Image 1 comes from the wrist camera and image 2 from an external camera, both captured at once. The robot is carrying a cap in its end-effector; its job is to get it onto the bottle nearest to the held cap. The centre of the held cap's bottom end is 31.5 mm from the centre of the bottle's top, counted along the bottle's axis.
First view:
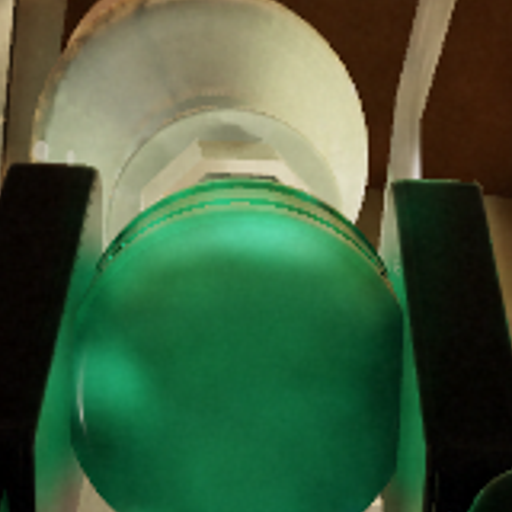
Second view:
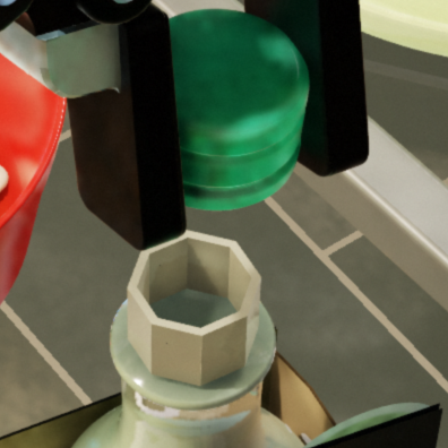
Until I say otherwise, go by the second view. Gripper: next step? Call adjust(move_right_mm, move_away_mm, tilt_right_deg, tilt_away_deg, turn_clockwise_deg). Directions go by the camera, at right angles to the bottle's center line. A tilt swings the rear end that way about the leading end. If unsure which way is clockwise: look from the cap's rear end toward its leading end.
adjust(-2.0, -0.9, -4, -2, 0)
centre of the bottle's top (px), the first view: [236, 254]
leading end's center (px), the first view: [240, 333]
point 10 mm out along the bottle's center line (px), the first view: [244, 277]
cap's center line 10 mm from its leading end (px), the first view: [240, 367]
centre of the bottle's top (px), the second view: [194, 282]
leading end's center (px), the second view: [210, 146]
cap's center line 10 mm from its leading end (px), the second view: [217, 99]
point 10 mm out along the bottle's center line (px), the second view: [194, 241]
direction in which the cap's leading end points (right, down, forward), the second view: [-0.03, 0.58, 0.81]
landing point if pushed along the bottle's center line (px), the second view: [206, 277]
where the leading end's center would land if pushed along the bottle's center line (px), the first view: [215, 251]
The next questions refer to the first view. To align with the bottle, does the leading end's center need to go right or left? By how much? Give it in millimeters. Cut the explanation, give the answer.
2 mm right
